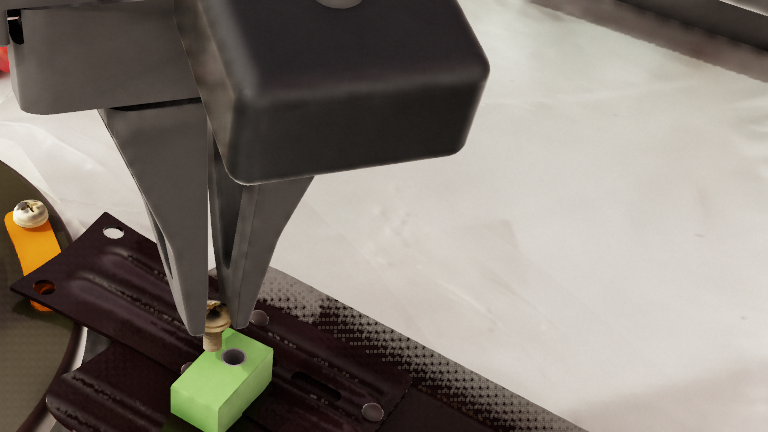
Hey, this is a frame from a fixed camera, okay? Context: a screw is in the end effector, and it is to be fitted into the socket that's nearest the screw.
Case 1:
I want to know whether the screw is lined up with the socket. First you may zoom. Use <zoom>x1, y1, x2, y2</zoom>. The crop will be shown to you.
<zoom>160, 290, 260, 390</zoom>
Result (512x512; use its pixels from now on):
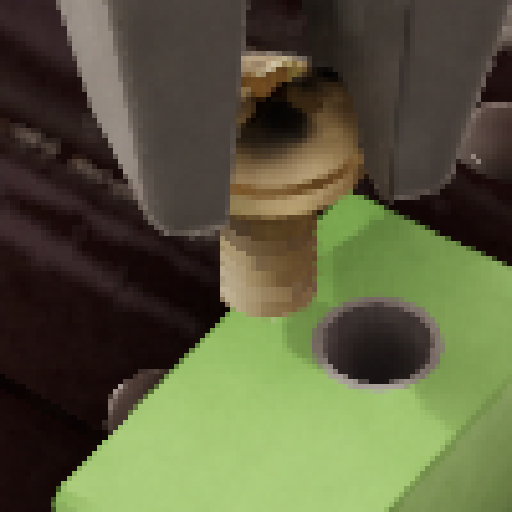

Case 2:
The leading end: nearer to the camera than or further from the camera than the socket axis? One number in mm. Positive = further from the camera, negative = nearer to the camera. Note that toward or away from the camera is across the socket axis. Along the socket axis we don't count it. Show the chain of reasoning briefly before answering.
Leading end at (268, 295), socket at (377, 343)
Gap along the axis ≈ 2.9 mm
Pushed straight in, it lands at (268, 334)
Its miss has a component of 7.0 px further from the camera
Scale that way ≈ 14.11 px/mm
Offset = 7.0 / 14.11 = 0.5 mm
Answer: 0.5

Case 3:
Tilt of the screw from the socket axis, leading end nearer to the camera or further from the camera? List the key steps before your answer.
If it were straight, the screw would be seen about 44° from end-on
It's seen about 51° from end-on
Its upper end leans 51 - 44 = 7° further from the camera, so its leading end points nearer to the camera
Answer: nearer

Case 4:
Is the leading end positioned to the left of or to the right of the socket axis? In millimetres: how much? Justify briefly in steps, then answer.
Leading end at (268, 295), socket at (377, 343)
Gap along the axis ≈ 2.9 mm
Pushed straight in, it lands at (268, 334)
Its miss has a component of 110.0 px to the left
Scale that way ≈ 19.67 px/mm
Offset = 110.0 / 19.67 = 5.6 mm
Answer: left, 5.6 mm
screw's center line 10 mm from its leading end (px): (269, 138)
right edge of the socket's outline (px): (434, 344)
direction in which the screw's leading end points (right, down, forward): [-0.07, 0.84, 0.54]
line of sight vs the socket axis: 44°
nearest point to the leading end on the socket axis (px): (379, 304)
